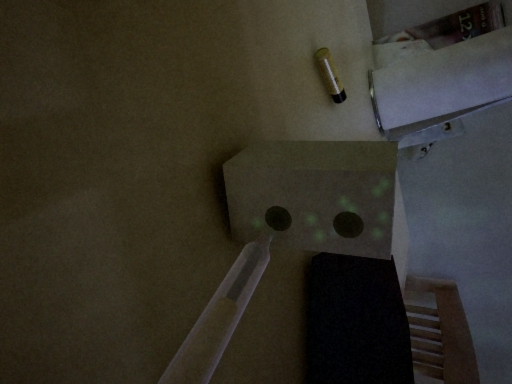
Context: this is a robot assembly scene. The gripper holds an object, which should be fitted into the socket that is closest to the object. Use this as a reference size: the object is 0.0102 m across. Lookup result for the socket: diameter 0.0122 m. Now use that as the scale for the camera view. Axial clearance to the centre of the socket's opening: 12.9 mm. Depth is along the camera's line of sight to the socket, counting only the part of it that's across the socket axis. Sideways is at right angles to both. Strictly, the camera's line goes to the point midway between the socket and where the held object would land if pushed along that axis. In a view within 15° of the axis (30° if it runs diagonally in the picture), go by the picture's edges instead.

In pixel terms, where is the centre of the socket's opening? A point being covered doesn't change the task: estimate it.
(278, 218)
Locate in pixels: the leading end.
(268, 232)
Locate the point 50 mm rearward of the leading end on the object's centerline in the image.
(218, 320)
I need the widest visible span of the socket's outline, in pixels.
28 px
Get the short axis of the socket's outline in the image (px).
24 px
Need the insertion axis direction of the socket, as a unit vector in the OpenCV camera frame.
[0.36, -0.38, 0.85]
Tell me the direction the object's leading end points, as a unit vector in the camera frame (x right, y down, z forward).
[0.31, -0.40, 0.86]
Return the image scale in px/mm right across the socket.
2.3
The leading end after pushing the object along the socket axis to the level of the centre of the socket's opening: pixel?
(278, 218)
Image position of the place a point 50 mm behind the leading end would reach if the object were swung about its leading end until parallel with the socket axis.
(210, 316)
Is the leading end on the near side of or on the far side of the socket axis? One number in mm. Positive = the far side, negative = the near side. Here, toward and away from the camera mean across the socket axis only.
-1
